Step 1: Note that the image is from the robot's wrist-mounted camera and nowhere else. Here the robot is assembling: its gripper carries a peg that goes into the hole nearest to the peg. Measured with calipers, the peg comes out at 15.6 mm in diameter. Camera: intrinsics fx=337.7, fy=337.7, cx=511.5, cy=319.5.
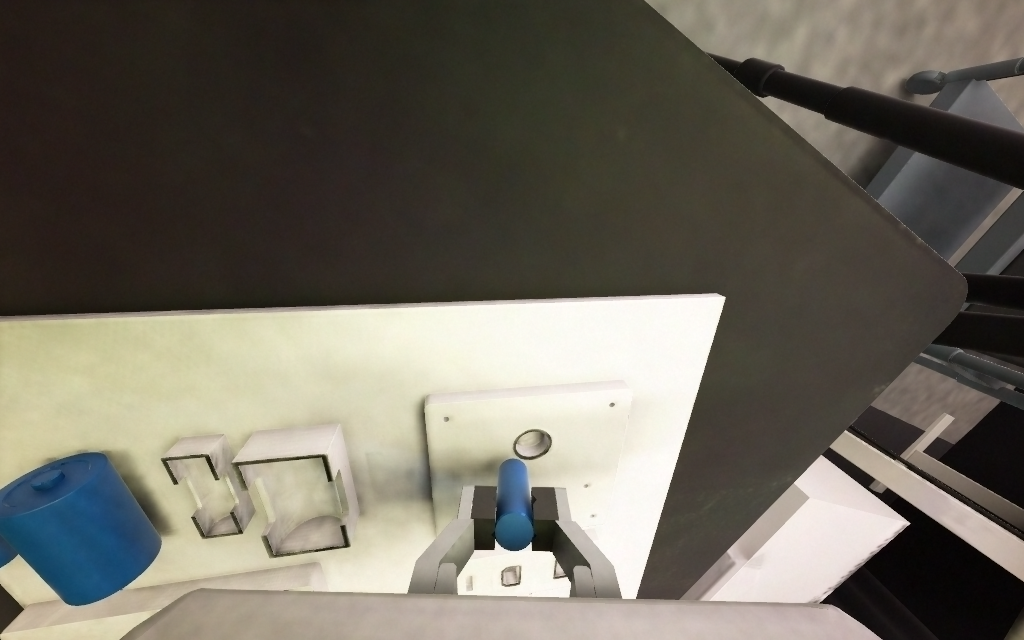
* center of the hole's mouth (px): (532, 444)
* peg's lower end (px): (513, 472)
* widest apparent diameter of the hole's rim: 33 px
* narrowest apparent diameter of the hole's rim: 25 px
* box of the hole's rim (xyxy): [516, 431, 548, 457]
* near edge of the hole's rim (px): (529, 432)
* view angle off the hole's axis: 45.9°
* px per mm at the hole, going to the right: 1.8
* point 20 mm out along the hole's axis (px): (541, 473)
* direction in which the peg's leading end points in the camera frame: [-0.01, -0.01, 1.00]
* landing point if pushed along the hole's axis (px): (509, 456)
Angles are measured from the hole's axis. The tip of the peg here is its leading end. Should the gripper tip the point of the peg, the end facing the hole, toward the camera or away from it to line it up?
Toward the camera
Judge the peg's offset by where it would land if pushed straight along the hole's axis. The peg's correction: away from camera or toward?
Toward the camera.
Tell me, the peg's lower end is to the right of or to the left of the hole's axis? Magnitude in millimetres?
14 mm left
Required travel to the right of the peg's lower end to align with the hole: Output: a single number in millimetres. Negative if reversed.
+14
